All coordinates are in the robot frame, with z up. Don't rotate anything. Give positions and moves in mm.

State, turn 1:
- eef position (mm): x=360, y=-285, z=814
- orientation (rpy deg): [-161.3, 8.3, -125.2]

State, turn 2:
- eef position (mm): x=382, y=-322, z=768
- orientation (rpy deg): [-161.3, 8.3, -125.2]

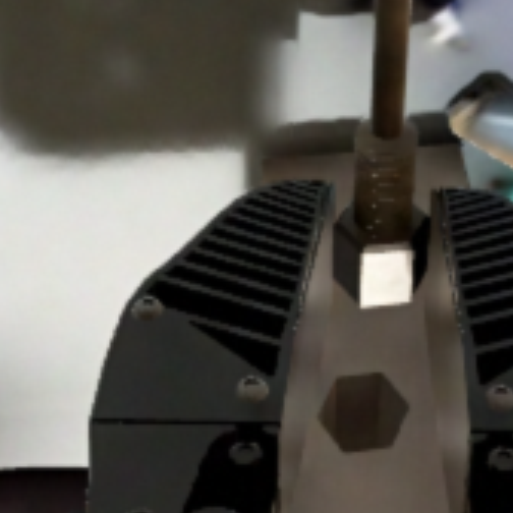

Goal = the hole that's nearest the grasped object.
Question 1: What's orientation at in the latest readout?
[-161.3, 8.3, -125.2]
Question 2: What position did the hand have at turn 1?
x=360, y=-285, z=814
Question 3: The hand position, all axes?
x=382, y=-322, z=768
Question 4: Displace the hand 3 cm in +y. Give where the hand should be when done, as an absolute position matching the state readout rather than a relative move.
x=382, y=-292, z=768
